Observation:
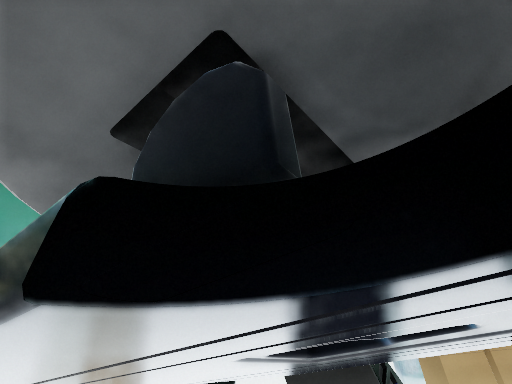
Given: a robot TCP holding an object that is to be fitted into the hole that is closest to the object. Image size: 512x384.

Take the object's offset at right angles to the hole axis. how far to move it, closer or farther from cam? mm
farther, 2.4 mm
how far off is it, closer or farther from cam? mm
closer, 2.4 mm
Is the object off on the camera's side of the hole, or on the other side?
the camera's side
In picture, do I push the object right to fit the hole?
No
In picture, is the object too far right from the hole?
Yes
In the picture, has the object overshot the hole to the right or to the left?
It has overshot to the right.
